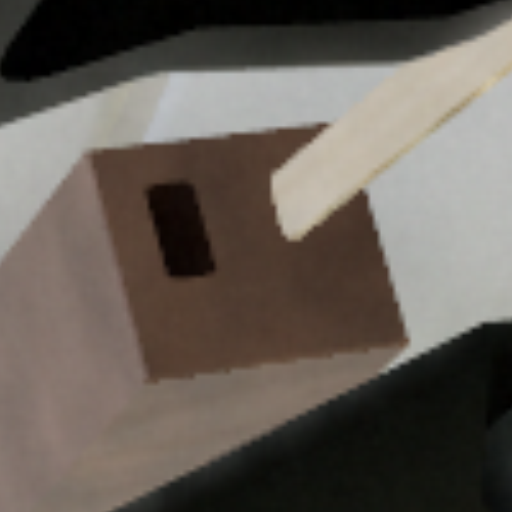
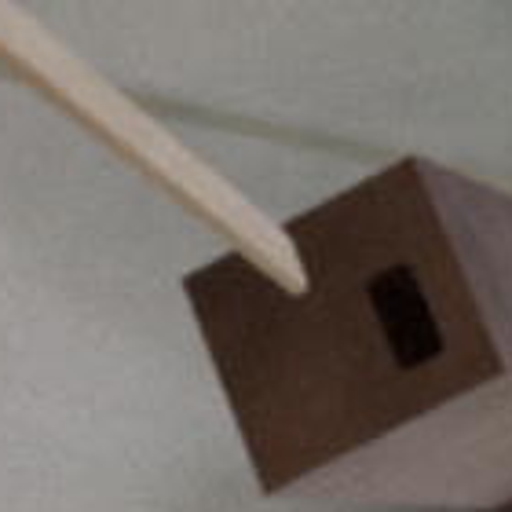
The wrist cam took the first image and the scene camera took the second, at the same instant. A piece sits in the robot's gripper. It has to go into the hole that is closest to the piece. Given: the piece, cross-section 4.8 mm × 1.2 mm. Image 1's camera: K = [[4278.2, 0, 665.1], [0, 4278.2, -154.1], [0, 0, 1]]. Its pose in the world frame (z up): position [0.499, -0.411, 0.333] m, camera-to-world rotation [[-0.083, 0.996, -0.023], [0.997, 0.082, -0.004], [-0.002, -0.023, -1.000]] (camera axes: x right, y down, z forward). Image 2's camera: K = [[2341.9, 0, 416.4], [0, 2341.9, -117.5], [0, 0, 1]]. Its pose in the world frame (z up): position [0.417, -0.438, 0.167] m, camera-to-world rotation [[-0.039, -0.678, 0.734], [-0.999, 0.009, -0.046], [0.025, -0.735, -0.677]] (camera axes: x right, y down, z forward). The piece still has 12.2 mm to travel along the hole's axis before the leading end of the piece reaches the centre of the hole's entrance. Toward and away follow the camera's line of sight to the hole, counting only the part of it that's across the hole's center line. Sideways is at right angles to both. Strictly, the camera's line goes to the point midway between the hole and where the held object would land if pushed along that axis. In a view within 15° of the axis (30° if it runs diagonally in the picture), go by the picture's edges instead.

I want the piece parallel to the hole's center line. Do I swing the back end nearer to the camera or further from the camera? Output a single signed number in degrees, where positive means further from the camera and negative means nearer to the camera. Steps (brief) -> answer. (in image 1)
If it were straight, the piece would be seen about 32° from end-on
It's seen about 22° from end-on
Its back end leans 32 - 22 = 10° nearer to the camera, so its leading end points further from the camera
Final answer: 10
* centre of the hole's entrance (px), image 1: (180,229)
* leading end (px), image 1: (284,207)
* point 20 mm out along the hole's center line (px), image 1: (277,114)
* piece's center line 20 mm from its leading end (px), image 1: (373,134)
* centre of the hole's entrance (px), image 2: (404,316)
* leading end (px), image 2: (292,265)
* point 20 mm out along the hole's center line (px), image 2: (298,288)
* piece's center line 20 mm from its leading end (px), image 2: (177,172)
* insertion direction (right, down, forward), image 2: [0.34, 0.26, 0.90]
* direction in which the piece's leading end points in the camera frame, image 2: [0.31, 0.43, 0.85]
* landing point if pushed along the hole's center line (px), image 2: (356,283)
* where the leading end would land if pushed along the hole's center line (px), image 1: (225,274)
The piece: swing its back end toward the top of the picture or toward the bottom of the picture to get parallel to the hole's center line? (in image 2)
down
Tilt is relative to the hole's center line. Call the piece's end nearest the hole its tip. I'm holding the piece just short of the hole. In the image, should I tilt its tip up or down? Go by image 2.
Up
